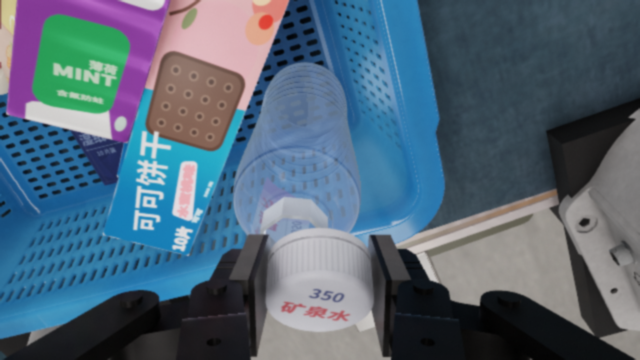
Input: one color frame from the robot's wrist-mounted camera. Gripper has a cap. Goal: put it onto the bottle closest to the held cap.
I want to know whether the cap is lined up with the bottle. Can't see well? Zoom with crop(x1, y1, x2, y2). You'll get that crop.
crop(210, 110, 420, 320)
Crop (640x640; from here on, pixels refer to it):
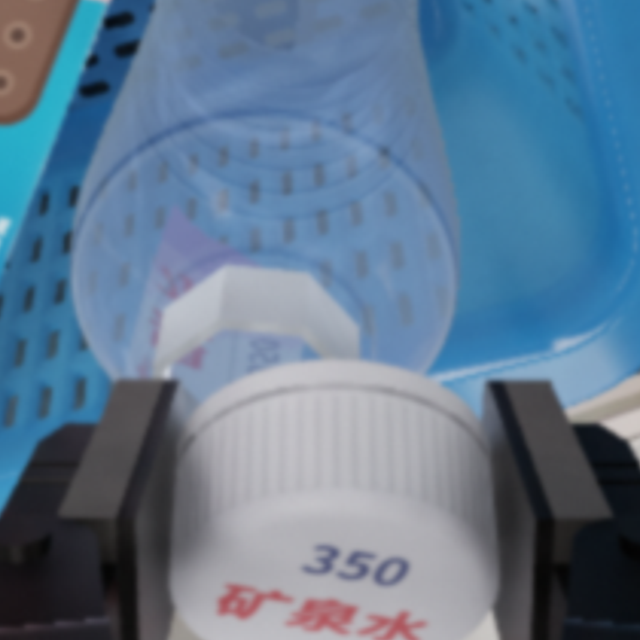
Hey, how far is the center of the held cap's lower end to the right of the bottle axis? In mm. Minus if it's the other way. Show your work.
Leading end at [333, 457], bottle at [254, 409]
Gap along the axis ≈ 24.2 mm
Pushed straight on, it lands at [332, 335]
Its miss has a component of 75.4 px right
Scale that way ≈ 8.14 px/mm
Offset = 75.4 / 8.14 = 9.3 mm
=> 9.3
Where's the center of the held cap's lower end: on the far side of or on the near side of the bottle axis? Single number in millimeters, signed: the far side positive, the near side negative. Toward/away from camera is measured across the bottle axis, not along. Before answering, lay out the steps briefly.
Leading end at [333, 457], bottle at [254, 409]
Gap along the axis ≈ 24.2 mm
Pushed straight on, it lands at [332, 335]
Its miss has a component of 77.7 px to the near side
Scale that way ≈ 6.8 px/mm
Offset = 77.7 / 6.8 = 11.4 mm
=> -11.4
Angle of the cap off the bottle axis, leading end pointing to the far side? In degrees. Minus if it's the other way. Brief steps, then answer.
Leading end at [333, 457]
10 mm back along its center line: [334, 538]
If it were straight, that would be at [333, 519]
The difference has a component of 22.5 px to the far side
At about 7.83 px/mm, that's 22.5 / 7.83 = 2.9 mm
Its tail end leans asin(2.9 / 10) = 17° that way, so its leading end points to the near side
=> -17
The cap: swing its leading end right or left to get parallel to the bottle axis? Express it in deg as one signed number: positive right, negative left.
1
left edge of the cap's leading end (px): [177, 454]
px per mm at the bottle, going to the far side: 6.6
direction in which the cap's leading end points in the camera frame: [-0.01, -0.70, 0.72]
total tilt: 17°
